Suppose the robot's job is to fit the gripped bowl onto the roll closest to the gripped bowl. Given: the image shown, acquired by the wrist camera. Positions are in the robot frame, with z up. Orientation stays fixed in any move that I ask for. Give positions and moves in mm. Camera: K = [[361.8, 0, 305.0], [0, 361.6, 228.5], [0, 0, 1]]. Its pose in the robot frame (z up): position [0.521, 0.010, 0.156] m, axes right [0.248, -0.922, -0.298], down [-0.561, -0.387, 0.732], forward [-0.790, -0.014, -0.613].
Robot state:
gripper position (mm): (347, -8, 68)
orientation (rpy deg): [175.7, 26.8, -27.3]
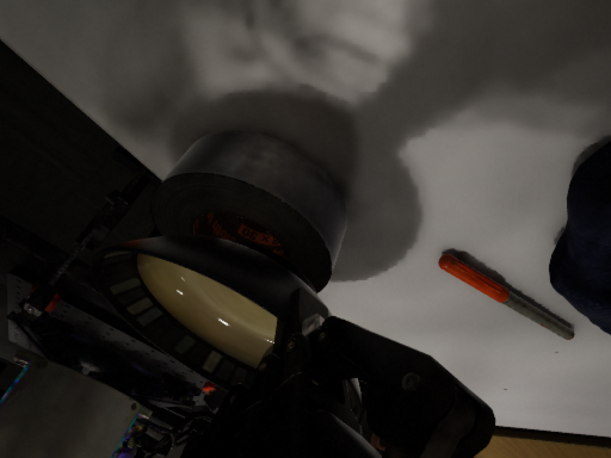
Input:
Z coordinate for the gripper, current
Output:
68 mm
